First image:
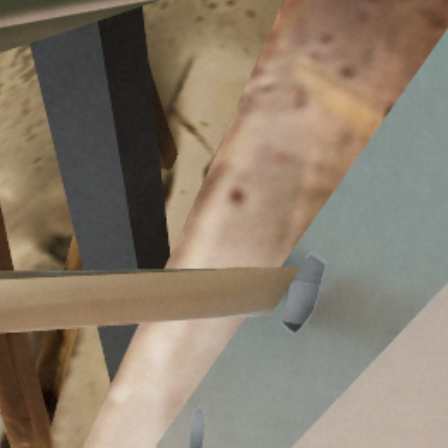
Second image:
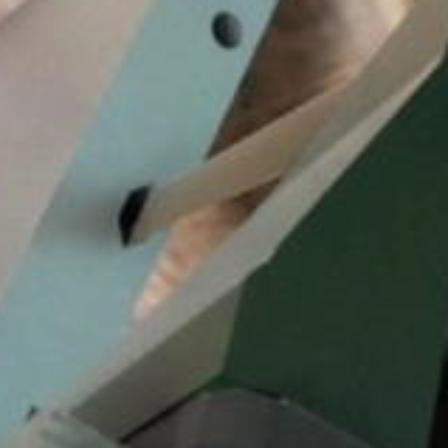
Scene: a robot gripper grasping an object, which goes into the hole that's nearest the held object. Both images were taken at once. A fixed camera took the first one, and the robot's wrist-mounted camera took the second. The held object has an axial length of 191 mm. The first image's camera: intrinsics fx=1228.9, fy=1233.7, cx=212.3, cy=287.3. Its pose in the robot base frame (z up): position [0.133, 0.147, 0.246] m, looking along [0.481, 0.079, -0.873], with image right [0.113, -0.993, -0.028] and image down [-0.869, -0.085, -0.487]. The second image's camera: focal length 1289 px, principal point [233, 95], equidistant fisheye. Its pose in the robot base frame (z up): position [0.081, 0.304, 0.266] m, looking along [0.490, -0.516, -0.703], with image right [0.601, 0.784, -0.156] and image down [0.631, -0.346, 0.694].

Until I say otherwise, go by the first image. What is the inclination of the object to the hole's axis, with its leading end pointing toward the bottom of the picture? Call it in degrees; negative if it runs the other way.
-9
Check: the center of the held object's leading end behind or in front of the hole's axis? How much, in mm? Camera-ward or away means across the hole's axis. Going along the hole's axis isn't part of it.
1.9 mm in front
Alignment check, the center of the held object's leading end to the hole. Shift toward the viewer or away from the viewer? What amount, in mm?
1.9 mm away
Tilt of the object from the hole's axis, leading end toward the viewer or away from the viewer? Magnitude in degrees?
3 degrees away
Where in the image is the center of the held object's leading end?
[284, 291]
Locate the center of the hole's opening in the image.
[302, 294]
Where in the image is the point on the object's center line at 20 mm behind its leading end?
[134, 297]
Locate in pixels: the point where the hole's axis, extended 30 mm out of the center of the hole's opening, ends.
[77, 262]
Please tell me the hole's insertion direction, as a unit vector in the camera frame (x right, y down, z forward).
[0.95, 0.13, 0.27]
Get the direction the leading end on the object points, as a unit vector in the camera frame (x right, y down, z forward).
[0.95, -0.03, 0.31]
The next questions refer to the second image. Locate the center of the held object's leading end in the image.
[140, 218]
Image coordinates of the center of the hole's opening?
[138, 215]
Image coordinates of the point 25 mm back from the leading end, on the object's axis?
[200, 187]
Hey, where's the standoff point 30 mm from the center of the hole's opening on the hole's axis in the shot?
[229, 199]
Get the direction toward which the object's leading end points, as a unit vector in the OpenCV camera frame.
[-0.50, 0.30, 0.81]
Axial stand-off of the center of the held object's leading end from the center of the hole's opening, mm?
3.2 mm
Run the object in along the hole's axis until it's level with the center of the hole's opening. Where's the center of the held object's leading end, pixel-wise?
[131, 219]
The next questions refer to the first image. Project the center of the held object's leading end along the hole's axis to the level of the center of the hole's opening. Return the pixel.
[307, 295]
